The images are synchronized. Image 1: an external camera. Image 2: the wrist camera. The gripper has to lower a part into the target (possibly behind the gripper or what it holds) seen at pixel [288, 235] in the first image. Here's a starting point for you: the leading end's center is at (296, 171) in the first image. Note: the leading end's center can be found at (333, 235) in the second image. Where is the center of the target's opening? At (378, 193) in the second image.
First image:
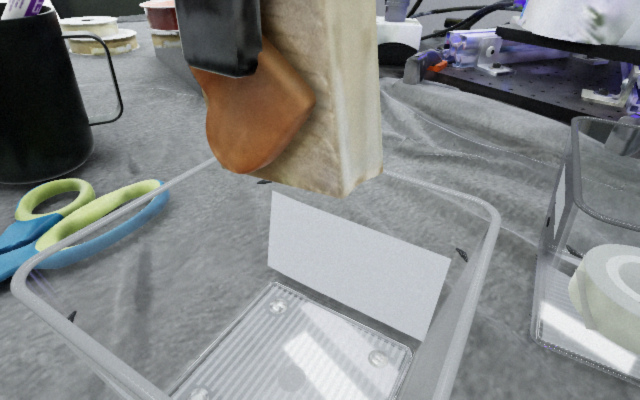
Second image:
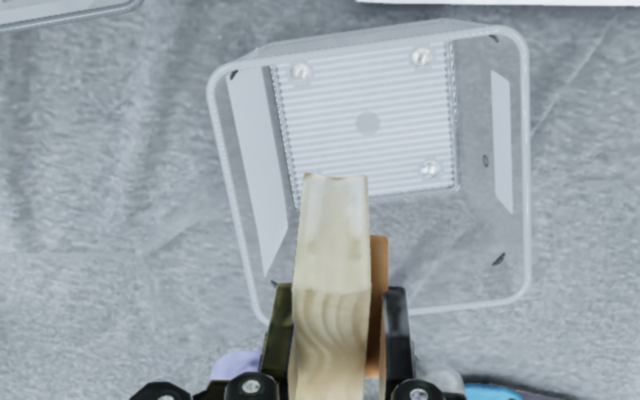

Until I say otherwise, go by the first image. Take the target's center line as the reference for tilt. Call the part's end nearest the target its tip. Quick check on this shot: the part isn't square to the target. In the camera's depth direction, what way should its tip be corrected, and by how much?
Away from the camera, 9°
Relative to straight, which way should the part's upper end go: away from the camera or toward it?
Its upper end should go toward the camera.
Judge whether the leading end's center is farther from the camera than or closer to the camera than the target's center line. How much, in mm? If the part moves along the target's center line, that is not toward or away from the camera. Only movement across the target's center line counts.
Farther, 18.2 mm
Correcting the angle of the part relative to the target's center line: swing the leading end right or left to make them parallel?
Left
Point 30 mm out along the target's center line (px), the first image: (286, 136)
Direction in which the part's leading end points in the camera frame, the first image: [0.11, 0.89, 0.43]
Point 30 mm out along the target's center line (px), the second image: (385, 236)
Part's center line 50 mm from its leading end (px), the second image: (328, 355)
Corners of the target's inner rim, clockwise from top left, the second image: (208, 73), (521, 30), (525, 297), (263, 326)
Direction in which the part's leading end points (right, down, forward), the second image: [0.04, -0.60, 0.80]
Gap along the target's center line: 10.0 mm
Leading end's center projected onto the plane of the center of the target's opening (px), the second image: (333, 221)
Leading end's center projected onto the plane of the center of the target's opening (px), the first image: (296, 198)
